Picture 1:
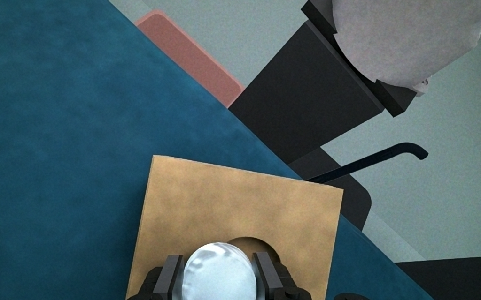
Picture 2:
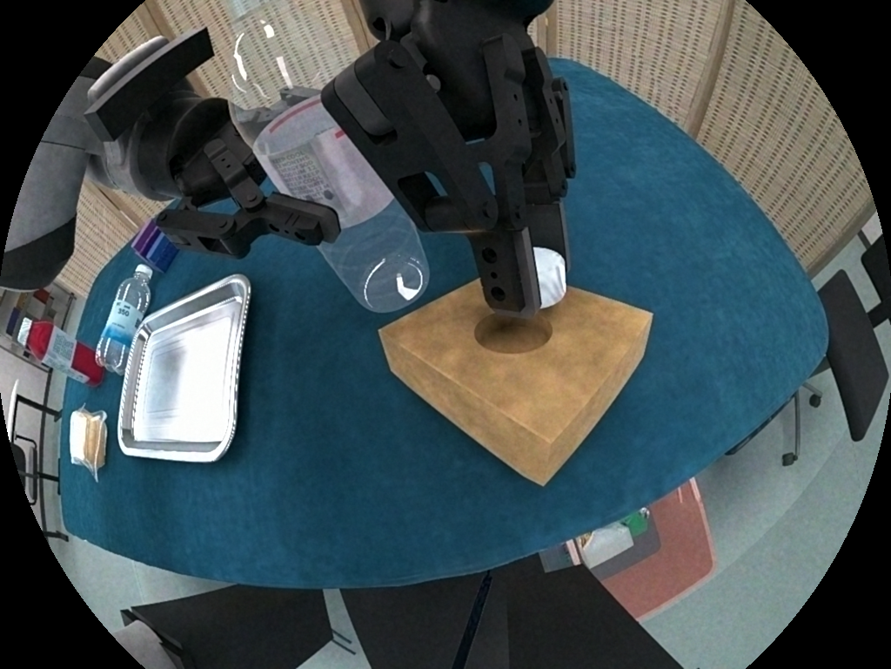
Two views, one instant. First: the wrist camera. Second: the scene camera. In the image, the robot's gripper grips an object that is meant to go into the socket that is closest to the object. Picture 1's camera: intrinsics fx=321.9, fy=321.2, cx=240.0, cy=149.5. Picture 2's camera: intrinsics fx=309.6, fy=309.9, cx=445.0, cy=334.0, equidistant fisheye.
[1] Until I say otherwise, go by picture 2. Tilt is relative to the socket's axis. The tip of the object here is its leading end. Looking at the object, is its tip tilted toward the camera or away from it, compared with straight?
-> away
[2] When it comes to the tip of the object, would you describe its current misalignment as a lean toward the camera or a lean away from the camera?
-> Away
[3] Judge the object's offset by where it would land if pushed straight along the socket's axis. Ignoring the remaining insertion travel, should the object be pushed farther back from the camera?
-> No.
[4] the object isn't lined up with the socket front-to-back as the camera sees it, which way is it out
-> back, away from the camera
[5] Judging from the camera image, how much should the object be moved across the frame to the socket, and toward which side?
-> 9.3 mm toward the left
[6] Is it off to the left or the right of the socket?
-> right
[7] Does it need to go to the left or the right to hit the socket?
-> left
